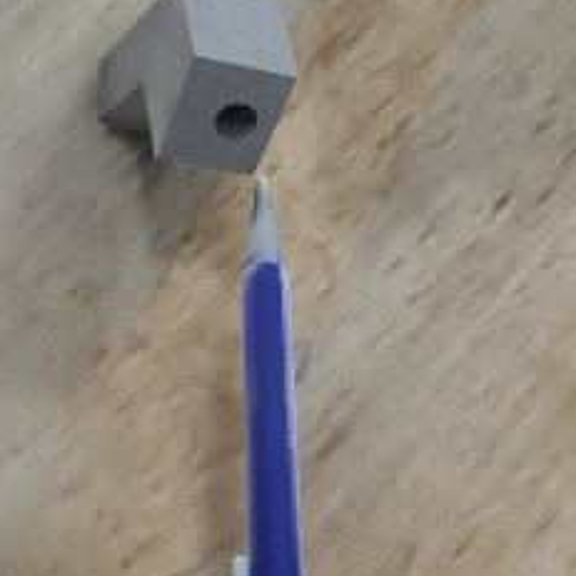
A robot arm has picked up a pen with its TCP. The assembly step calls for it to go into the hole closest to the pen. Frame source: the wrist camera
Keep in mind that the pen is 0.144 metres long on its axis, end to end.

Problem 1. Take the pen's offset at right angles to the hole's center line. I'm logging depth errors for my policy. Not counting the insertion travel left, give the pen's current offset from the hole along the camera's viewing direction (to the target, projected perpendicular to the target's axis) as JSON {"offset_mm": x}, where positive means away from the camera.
{"offset_mm": -5}

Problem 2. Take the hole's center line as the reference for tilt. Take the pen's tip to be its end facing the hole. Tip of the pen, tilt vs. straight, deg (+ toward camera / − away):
9.8°

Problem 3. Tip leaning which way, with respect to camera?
Toward the camera.

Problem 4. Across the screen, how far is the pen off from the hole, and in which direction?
3 mm to the right

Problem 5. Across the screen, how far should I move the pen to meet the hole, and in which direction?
3 mm to the left

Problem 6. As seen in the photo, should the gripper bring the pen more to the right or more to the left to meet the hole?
It should bring it more to the left.

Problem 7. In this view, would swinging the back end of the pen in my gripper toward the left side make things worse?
Yes

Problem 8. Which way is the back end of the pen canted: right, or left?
It's canted left.

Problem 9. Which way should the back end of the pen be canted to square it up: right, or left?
It should be canted right.
